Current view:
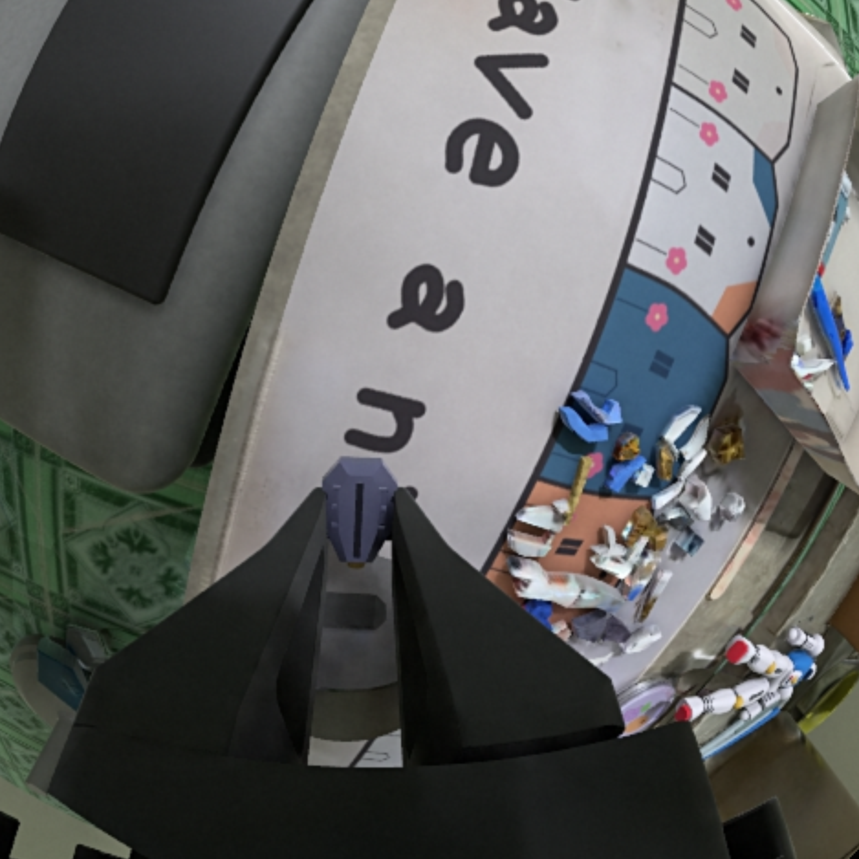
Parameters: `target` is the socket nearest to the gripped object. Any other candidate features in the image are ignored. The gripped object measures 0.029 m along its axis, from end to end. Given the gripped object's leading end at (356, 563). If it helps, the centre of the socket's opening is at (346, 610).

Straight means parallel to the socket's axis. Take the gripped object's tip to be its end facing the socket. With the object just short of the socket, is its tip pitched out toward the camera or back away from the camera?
Out toward the camera
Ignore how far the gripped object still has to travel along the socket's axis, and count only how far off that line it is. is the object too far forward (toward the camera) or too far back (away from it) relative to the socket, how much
too far forward, 3 mm
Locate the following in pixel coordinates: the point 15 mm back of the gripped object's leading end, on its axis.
(358, 512)
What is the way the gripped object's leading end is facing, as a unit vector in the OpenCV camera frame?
[-0.03, 0.97, 0.22]
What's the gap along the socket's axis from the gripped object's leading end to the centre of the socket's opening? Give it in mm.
19 mm
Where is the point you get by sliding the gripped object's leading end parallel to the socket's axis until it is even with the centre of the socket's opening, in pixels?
(353, 616)
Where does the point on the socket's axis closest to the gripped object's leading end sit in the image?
(349, 557)
